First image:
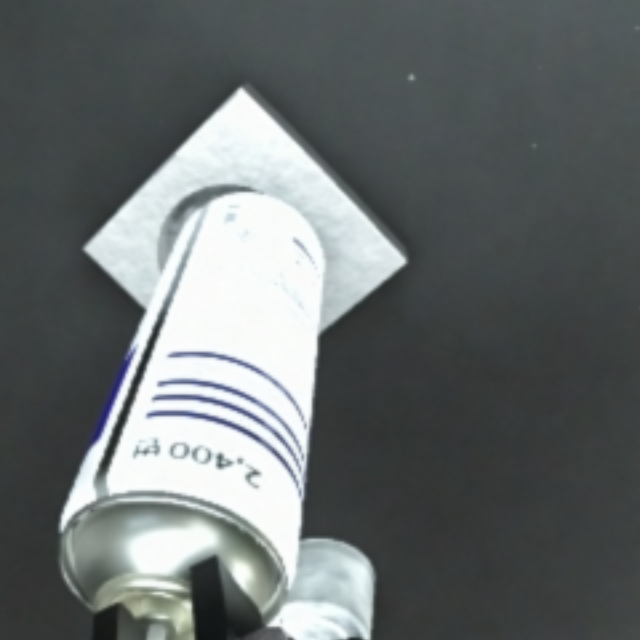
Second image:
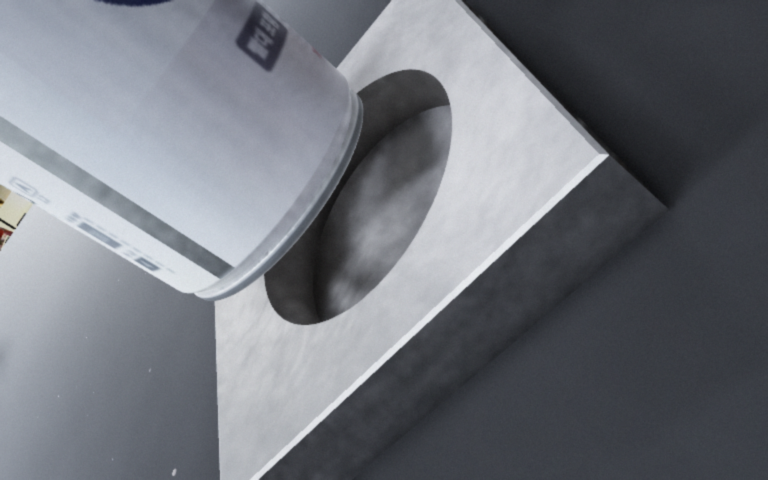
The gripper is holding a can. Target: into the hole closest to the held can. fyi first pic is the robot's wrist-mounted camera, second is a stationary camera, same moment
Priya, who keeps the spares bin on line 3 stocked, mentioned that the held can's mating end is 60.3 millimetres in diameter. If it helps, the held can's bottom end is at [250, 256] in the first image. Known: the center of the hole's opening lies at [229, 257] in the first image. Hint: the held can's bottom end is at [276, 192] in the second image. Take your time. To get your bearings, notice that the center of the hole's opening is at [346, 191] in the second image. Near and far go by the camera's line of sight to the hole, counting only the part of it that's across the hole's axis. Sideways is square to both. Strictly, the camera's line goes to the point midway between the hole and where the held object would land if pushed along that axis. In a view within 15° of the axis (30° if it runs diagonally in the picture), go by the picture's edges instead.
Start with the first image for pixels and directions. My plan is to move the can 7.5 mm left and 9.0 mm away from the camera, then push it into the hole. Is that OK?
No. Swing the can's rear end 6 degrees left and 7 degrees towards the camera, pivoting on its leading end. Then make that move, and push it straight in.
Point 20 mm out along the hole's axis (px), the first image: [221, 273]
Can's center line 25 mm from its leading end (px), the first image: [242, 286]
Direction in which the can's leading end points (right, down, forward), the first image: [0.13, -0.59, 0.80]
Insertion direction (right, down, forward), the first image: [0.17, -0.46, 0.87]
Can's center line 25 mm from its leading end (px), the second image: [184, 124]
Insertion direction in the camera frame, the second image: [0.73, 0.41, 0.55]
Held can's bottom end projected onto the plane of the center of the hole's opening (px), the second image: [314, 213]
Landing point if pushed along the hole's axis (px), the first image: [254, 247]
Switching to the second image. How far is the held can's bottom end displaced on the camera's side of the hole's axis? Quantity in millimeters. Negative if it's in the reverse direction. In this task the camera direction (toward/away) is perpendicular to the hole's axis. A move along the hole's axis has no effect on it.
-8.3
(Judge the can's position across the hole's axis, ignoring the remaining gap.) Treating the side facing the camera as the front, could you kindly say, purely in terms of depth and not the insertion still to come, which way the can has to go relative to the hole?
Toward the front
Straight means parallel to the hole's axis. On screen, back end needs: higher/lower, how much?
Lower, 7°
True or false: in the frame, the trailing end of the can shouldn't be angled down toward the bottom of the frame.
False
